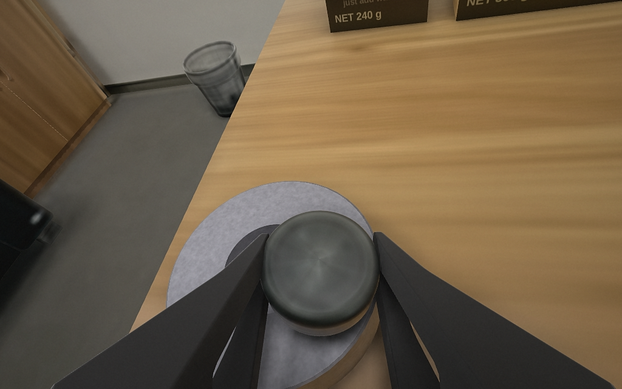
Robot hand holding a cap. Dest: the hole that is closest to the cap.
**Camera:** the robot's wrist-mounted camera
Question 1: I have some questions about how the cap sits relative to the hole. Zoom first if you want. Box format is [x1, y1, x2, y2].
[150, 19, 520, 389]
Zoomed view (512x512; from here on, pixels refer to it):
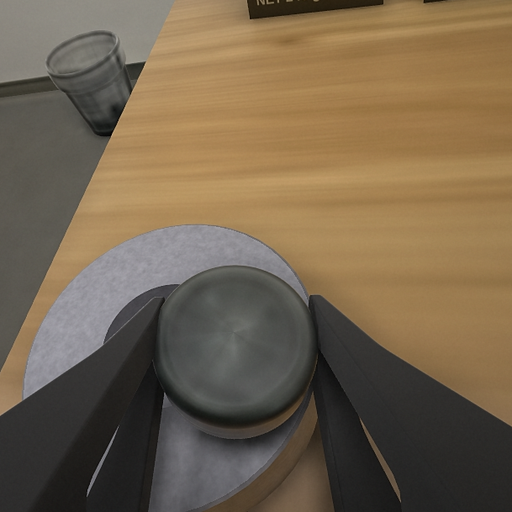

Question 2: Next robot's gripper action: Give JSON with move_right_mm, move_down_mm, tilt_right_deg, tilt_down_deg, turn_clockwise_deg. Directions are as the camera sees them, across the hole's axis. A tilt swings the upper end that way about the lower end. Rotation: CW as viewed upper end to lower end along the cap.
{"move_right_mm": -25.5, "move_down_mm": -12.2, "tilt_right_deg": -10, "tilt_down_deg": -4, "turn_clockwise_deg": 0}
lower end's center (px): (235, 357)
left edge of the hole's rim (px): (102, 346)
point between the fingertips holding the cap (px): (237, 312)
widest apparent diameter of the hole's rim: 136 px
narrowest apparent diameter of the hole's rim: 113 px
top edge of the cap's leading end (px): (233, 289)
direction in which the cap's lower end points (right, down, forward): [0.04, 0.55, 0.83]

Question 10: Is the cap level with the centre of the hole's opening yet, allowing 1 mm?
no
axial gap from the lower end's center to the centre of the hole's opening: 10.8 mm
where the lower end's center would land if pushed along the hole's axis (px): (242, 371)
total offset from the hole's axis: 28.2 mm
